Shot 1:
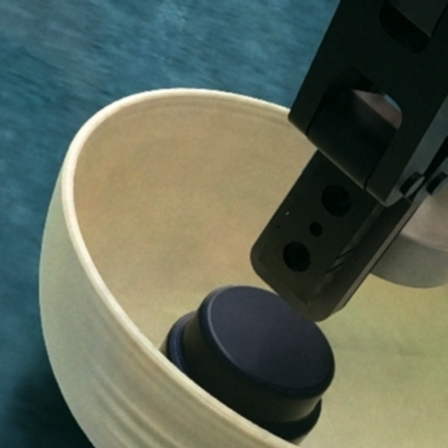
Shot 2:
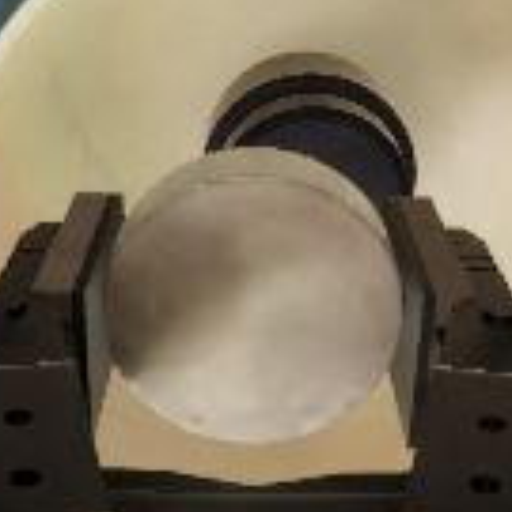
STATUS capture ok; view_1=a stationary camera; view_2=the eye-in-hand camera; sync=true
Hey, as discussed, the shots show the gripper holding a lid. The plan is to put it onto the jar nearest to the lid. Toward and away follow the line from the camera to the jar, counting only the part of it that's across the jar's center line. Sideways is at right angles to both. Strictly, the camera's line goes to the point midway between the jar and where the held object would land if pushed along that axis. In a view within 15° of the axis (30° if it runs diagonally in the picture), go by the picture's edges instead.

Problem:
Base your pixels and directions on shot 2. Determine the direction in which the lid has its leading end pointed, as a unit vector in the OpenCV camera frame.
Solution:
[0.06, -0.27, 0.96]
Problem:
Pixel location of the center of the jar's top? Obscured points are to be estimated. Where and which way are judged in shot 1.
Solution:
(271, 335)
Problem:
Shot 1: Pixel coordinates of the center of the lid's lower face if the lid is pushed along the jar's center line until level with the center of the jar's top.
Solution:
(302, 327)
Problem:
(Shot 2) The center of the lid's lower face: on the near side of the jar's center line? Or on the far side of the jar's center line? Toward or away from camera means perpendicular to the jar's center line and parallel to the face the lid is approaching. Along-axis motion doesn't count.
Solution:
Near side
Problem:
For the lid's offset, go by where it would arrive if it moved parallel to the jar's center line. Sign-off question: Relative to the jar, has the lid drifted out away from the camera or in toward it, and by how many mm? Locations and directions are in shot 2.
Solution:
In toward the camera, 3.5 mm
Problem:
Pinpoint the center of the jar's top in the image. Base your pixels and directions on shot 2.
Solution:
(313, 204)
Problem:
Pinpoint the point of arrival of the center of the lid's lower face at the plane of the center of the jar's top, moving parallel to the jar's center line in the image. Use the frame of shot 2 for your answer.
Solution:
(252, 191)
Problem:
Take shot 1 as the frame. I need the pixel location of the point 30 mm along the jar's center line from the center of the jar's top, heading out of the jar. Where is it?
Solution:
(336, 242)
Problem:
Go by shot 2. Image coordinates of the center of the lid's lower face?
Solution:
(252, 279)
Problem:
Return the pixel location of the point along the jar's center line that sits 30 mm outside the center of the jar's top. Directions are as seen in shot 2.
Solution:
(325, 281)
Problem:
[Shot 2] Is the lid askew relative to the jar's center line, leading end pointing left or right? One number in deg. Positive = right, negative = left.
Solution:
0
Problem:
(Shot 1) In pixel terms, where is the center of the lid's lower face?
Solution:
(378, 222)
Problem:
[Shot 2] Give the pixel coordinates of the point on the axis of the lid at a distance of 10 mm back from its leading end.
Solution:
(253, 311)
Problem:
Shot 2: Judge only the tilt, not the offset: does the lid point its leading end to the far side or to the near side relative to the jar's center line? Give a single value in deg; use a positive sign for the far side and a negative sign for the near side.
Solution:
1
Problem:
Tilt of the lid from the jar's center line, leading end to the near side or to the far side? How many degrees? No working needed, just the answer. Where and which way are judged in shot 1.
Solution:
0°
